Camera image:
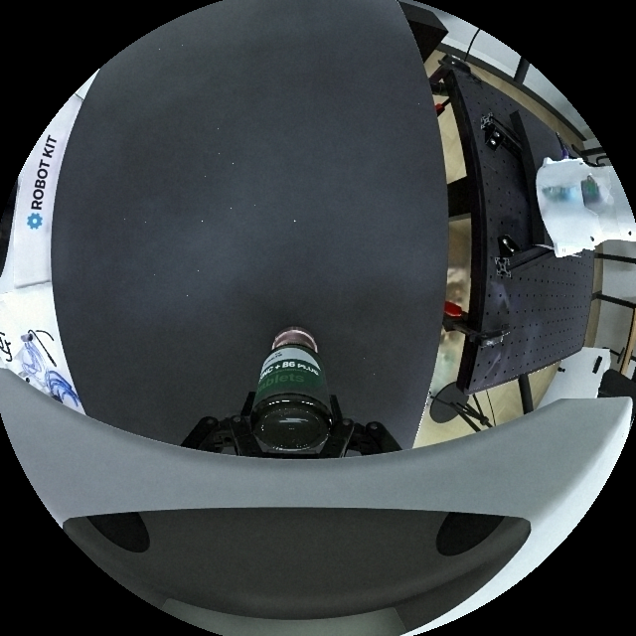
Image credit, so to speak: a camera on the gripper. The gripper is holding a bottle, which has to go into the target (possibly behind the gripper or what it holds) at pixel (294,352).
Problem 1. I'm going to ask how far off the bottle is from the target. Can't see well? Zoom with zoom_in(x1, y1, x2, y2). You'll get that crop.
zoom_in(200, 270, 370, 440)
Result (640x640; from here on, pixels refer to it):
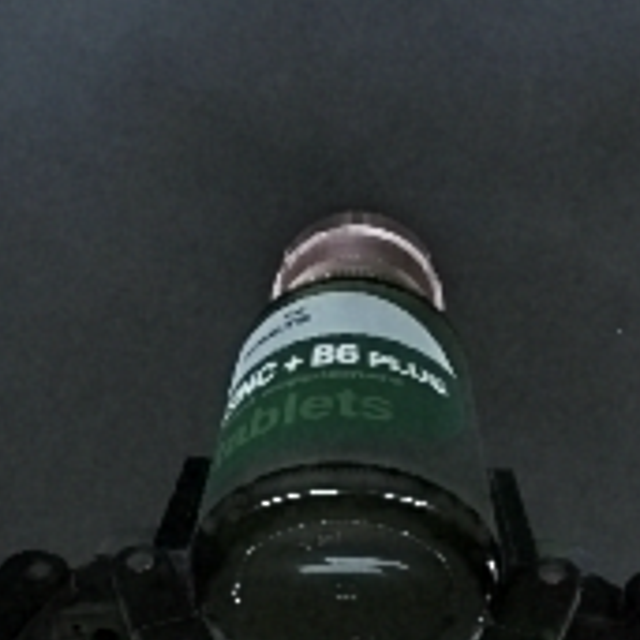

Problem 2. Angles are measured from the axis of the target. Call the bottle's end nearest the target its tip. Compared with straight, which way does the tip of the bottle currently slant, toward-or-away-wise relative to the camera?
Toward the camera

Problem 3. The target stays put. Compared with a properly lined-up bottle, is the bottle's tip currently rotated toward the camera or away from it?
The tip is rotated 6° toward the camera.

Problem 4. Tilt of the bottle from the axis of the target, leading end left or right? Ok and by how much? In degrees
Right, 1°

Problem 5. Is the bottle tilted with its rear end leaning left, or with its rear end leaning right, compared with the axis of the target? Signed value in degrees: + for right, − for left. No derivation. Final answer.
-1

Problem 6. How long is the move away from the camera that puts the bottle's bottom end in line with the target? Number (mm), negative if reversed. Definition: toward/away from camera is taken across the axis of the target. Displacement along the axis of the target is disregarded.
-4
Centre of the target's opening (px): (356, 308)
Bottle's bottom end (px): (355, 325)
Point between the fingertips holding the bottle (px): (348, 486)
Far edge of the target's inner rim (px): (355, 378)
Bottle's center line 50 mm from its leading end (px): (351, 420)
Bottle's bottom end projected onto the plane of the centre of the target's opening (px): (355, 320)
